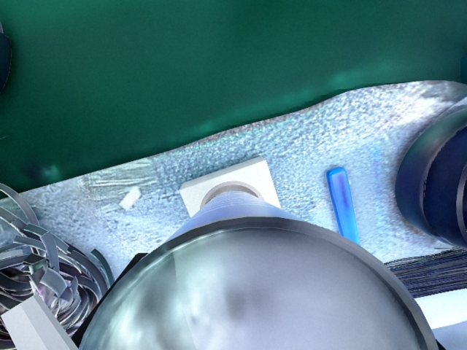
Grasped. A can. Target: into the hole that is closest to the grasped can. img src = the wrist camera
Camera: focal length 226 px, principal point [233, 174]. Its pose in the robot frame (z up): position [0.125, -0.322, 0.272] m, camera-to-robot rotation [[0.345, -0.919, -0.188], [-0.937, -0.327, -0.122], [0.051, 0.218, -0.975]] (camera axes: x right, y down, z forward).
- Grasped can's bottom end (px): [234, 228]
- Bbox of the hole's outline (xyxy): [203, 184, 263, 241]
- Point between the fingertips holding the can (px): [238, 257]
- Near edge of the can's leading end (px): [230, 190]
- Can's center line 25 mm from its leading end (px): [235, 234]
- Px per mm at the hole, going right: 0.9
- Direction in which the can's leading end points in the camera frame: [-0.02, 0.04, 1.00]
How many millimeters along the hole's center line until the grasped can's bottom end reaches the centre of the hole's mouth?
Unclear from this far: roughly 38 to 65 mm. A closer look would help.
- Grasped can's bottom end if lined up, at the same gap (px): [236, 236]
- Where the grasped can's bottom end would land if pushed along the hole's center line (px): [232, 206]
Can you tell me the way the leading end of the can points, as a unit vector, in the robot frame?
[-0.23, -0.11, -0.97]
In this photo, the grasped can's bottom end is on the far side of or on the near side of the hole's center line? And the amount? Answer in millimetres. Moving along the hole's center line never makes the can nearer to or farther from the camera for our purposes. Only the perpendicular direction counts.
8.3 mm to the near side
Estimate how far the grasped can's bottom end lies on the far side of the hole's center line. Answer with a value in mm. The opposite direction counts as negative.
-8.3
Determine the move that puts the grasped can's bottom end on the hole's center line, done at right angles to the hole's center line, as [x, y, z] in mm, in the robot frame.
[-7.3, -4.0, 0.0]
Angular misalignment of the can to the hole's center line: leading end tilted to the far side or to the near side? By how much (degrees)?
15 degrees to the far side
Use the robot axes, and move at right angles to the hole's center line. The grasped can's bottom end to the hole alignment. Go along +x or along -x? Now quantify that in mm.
7.3 mm -x
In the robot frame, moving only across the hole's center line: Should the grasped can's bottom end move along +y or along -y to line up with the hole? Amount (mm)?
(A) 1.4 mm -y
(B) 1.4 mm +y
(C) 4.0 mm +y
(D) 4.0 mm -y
D
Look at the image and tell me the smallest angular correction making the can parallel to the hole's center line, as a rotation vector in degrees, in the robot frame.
[7, -13, 0]
